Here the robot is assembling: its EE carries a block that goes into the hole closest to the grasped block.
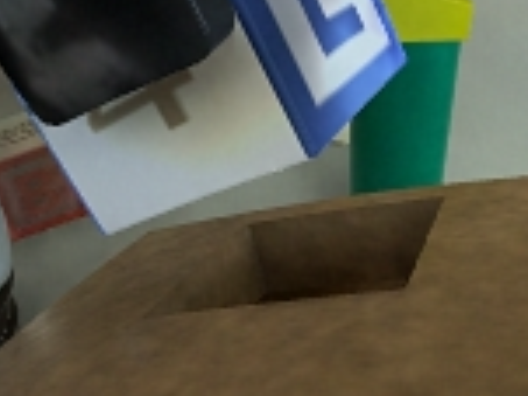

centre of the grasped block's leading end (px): [260, 140]
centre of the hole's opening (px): [305, 248]
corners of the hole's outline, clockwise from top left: [140, 318], [244, 224], [445, 196], [405, 289]
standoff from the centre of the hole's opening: 14.8 mm
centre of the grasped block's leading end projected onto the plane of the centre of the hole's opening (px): [289, 256]
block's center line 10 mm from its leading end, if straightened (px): [240, 57]
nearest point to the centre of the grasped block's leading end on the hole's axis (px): [278, 134]

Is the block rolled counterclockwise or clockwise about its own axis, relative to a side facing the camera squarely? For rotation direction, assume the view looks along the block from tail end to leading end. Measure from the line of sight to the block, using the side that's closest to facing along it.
clockwise

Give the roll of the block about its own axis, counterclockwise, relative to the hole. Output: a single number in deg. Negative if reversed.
-8

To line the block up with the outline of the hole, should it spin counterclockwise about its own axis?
yes

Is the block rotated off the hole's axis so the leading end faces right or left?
right

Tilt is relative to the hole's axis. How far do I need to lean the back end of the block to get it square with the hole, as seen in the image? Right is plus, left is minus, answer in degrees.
13°

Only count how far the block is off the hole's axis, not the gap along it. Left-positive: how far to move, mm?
-2.2 mm

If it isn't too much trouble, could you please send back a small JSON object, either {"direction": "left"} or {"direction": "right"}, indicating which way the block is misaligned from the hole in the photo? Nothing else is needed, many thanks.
{"direction": "left"}

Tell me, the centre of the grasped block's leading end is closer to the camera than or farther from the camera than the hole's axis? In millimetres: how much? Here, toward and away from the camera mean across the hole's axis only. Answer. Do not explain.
1.2 mm closer

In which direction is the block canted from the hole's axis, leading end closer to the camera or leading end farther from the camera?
farther

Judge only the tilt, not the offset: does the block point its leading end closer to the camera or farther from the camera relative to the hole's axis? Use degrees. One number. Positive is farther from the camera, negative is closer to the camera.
4
